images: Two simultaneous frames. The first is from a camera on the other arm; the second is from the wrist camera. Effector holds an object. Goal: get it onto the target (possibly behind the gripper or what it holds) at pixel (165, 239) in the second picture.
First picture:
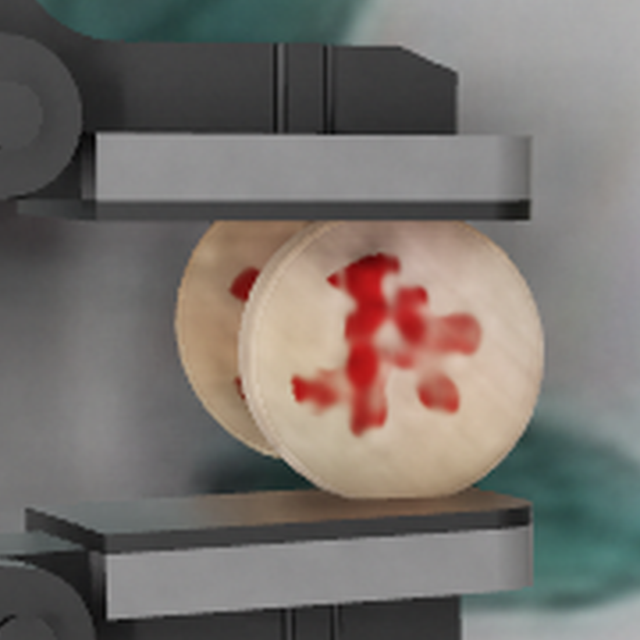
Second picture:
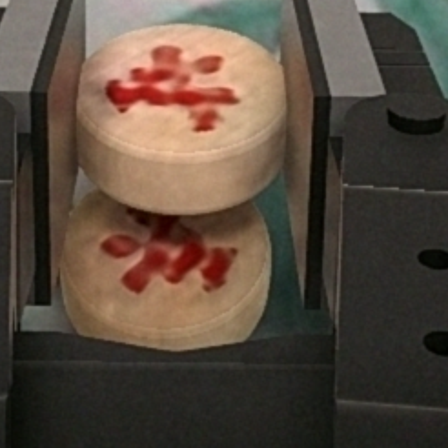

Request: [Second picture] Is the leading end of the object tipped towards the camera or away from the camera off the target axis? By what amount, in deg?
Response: towards, 9°

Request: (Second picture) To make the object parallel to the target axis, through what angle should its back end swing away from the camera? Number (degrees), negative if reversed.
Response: -9

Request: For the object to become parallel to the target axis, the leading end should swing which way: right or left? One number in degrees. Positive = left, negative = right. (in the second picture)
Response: 0

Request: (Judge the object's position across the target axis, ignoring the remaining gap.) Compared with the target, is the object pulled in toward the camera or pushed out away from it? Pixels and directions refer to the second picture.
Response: Pushed out

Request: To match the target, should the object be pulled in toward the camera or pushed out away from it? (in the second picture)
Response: Pulled in

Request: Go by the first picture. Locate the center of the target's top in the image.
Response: (317, 323)

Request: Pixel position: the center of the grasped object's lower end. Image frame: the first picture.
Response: (382, 350)

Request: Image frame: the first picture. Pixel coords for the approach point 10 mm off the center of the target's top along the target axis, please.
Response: (315, 329)

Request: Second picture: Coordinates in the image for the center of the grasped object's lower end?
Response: (181, 147)

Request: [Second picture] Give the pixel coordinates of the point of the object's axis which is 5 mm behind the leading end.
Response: (181, 113)

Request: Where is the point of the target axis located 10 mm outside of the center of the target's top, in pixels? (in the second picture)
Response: (164, 183)

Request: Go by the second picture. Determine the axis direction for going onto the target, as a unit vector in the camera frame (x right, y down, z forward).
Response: [-0.01, 0.77, 0.64]

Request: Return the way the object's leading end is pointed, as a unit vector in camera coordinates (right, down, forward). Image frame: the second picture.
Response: [-0.02, 0.86, 0.51]

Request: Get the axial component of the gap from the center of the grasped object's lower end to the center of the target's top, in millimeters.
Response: 9.6 mm

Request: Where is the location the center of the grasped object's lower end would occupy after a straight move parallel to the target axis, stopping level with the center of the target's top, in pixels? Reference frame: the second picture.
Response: (181, 201)

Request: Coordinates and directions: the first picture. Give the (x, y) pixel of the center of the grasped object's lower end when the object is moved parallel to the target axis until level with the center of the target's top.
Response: (382, 344)
